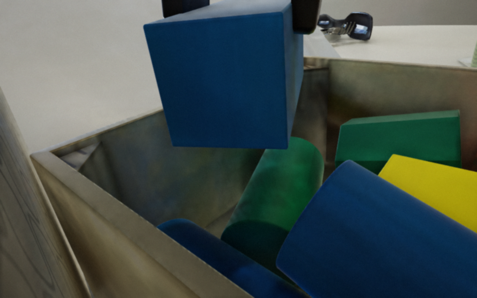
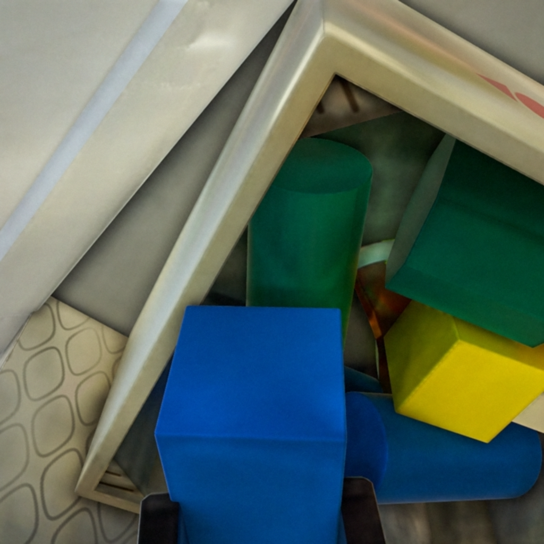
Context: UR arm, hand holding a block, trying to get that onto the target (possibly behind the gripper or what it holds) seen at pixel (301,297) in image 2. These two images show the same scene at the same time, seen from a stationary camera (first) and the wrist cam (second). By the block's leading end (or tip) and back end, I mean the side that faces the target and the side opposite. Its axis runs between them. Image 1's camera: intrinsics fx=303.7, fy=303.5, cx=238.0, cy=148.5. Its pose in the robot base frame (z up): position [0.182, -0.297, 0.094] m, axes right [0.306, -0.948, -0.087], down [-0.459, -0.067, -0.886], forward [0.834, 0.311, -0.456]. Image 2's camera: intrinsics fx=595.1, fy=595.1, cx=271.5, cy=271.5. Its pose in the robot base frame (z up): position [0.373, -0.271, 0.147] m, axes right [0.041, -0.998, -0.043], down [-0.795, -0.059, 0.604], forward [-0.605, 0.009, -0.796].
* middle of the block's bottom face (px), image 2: (267, 405)
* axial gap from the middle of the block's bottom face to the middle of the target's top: 28 mm
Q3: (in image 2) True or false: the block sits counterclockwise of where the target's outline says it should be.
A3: True.
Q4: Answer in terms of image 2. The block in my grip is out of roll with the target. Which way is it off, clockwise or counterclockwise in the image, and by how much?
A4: Counterclockwise, by 4°.
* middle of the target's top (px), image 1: (279, 169)
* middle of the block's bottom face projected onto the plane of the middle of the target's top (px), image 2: (273, 318)
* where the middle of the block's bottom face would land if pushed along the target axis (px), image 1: (257, 178)
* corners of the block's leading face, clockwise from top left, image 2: (185, 304), (341, 307), (329, 481), (213, 477)
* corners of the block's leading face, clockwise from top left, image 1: (231, 77), (303, 75), (287, 150), (171, 147)
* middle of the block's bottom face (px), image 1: (251, 103)
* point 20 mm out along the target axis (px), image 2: (301, 355)
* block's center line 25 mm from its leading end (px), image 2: (259, 513)
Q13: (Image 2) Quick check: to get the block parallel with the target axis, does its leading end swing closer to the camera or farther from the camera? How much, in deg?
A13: farther, 2°
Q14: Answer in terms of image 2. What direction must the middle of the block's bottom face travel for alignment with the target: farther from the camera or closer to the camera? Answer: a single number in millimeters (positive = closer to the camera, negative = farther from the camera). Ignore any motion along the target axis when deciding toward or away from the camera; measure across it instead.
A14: 7
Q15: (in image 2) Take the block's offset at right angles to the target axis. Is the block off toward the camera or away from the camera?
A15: away from the camera
